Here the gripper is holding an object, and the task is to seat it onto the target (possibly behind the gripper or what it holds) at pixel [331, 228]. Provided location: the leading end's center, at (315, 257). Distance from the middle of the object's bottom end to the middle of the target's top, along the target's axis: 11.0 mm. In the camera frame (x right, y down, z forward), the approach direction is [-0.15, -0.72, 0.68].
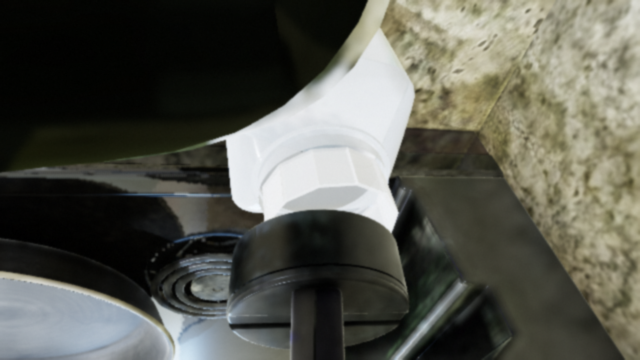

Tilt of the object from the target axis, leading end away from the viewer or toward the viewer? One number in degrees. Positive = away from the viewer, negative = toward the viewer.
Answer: -1
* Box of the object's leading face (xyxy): [232, 207, 396, 293]
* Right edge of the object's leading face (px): (397, 248)

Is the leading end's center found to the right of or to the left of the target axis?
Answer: Left

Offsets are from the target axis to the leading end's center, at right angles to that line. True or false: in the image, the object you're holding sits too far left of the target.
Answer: True
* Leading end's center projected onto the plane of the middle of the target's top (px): (311, 231)
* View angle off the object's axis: 60°

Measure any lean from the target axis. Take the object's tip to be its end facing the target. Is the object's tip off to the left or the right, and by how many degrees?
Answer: The right, 5°

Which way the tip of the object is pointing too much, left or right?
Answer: It points too much to the right.
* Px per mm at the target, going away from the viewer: 1.6
